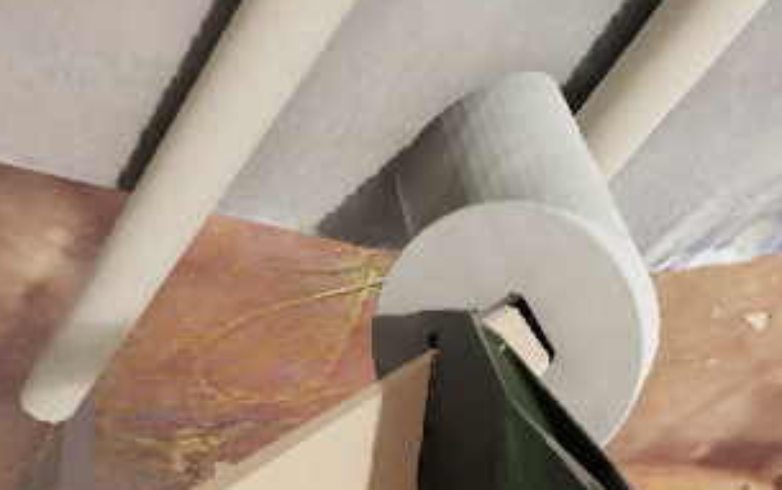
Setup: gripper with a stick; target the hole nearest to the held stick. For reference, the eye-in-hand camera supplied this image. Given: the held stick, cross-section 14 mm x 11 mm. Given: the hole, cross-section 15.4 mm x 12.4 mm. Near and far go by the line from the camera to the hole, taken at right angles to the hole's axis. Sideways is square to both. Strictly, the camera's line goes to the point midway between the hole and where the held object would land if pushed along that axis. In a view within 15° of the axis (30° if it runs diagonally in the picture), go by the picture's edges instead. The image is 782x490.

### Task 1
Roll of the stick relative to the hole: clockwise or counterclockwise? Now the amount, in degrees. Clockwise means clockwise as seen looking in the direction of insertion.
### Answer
4° counterclockwise
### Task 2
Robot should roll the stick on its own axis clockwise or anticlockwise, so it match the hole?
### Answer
clockwise
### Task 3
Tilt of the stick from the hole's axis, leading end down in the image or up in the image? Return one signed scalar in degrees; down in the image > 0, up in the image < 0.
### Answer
-4
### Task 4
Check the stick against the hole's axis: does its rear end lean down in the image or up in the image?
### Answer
down
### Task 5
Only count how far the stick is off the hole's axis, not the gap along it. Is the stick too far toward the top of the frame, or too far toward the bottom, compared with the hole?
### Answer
Too far toward the bottom
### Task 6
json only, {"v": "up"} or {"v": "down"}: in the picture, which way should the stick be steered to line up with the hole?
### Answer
{"v": "up"}
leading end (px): [495, 357]
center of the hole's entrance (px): [496, 347]
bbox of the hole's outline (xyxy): [438, 288, 558, 403]
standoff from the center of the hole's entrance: 0.0025 m
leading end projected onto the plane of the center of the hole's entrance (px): [499, 354]
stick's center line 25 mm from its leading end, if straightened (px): [436, 388]
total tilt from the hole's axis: 4°
